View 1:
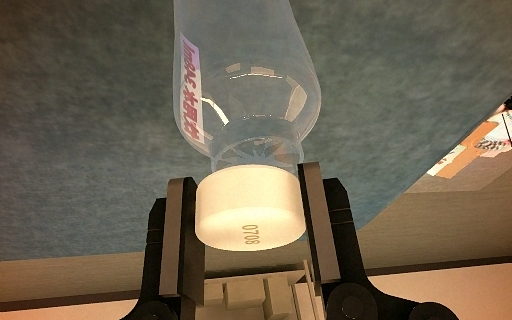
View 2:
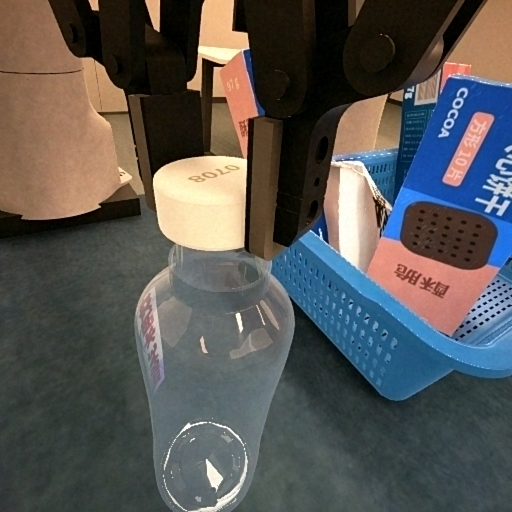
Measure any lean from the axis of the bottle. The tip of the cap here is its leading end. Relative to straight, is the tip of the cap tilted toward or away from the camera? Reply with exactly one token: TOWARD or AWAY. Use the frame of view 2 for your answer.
TOWARD

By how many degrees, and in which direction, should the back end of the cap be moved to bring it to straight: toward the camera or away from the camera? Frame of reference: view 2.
2°, toward the camera

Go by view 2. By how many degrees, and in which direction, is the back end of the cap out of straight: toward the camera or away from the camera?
2°, away from the camera

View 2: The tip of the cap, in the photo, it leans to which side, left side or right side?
right

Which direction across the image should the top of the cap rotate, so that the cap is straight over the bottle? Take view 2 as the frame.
Right

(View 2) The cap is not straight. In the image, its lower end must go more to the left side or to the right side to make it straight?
left

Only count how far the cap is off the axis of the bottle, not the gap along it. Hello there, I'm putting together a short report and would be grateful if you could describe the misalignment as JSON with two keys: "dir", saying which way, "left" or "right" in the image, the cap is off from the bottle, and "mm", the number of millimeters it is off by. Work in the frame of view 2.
{"dir": "left", "mm": 2.2}

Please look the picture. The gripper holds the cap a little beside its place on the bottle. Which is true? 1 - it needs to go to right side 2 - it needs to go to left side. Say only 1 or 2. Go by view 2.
1

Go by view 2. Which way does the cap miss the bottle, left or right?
left

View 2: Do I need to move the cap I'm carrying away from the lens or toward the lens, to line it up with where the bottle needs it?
I need to move it toward the lens.

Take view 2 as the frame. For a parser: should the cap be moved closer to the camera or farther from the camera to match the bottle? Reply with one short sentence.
It should be moved closer to the camera.

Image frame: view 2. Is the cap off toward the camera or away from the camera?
away from the camera
